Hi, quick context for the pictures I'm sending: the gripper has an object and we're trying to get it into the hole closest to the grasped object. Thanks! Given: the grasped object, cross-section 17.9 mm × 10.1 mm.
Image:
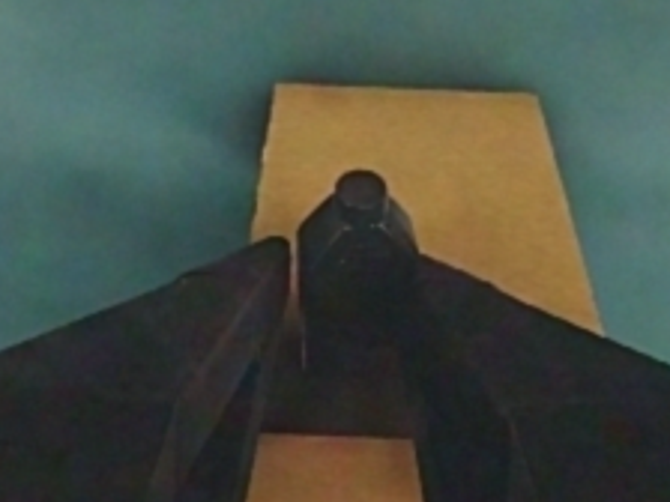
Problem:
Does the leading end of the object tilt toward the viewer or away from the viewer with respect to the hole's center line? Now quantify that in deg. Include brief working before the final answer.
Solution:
If it were straight, the object would be seen about 48° from end-on
It's seen about 34° from end-on
Its back end leans 48 - 34 = 14° toward the viewer, so its leading end points away from the viewer
Final answer: away, 14°
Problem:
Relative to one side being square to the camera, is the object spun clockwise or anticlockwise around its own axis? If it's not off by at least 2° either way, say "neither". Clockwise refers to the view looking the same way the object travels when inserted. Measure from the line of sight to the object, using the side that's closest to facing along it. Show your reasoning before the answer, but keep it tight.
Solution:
Across its leading end, its midline runs from [301, 333] to [404, 322]
Square to the camera, that would run from [301, 324] to [405, 331]
So it's rolled about 12° anticlockwise
Final answer: anticlockwise
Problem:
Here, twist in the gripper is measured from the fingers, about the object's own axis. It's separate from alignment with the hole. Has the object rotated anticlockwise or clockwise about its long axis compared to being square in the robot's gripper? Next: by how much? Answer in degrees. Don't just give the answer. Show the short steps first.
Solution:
Across its leading end, its midline runs from [301, 333] to [404, 322]
Square in the fingers, that would run from [301, 326] to [405, 329]
So it's rolled about 10° anticlockwise
Final answer: anticlockwise, 10°
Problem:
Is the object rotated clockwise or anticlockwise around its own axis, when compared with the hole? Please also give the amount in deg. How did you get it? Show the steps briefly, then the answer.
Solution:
Across its leading end, its midline runs from [301, 333] to [404, 322]
Matched to the hole, that would run from [301, 325] to [405, 330]
So it's rolled about 11° anticlockwise
Final answer: anticlockwise, 11°
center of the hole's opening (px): [371, 345]
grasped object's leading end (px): [353, 327]
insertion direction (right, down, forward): [-0.03, 0.82, 0.57]
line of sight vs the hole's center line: 47°
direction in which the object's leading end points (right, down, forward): [-0.02, 0.66, 0.75]
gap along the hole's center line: 3.6 mm
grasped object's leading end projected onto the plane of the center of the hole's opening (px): [352, 343]
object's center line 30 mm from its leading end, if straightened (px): [361, 180]
